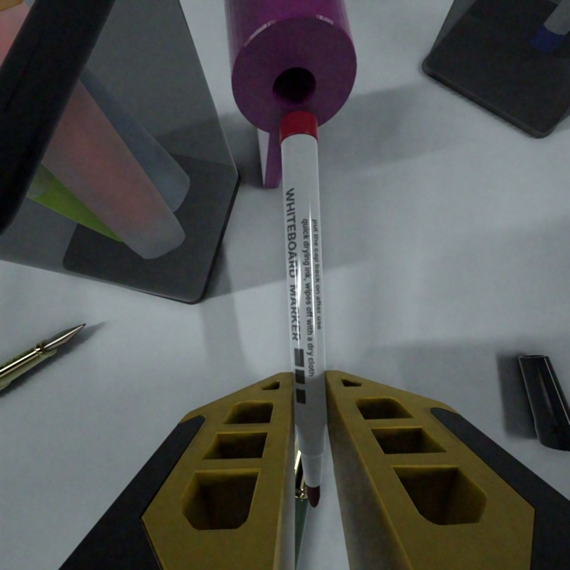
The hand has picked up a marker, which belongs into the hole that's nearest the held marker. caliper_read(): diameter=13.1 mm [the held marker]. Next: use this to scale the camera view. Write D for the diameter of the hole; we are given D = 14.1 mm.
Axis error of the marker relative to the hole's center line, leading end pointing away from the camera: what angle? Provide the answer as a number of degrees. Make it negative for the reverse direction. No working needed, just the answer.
-9
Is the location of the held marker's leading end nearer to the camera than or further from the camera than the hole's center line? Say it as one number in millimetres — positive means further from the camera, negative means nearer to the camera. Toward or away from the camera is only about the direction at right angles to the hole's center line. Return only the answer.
+7.1
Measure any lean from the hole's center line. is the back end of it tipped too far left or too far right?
left
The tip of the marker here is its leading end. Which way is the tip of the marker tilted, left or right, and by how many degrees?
Right, 6 degrees
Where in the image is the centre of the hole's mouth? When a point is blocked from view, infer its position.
[294, 89]
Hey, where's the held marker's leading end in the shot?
[298, 123]
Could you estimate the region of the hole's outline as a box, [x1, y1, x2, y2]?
[272, 67, 316, 108]
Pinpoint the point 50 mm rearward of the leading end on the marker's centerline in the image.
[304, 268]
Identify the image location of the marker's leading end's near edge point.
[295, 110]
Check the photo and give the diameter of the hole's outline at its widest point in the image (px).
46 px
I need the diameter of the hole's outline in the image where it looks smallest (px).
39 px
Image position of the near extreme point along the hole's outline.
[291, 67]
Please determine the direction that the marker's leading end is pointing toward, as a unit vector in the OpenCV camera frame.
[-0.04, -1.00, 0.01]
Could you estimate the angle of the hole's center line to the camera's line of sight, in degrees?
43°
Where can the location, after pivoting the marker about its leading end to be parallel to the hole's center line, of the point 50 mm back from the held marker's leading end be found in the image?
[318, 263]
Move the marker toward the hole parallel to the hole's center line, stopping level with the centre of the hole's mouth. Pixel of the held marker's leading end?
[296, 108]
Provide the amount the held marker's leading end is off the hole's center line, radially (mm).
7.1 mm
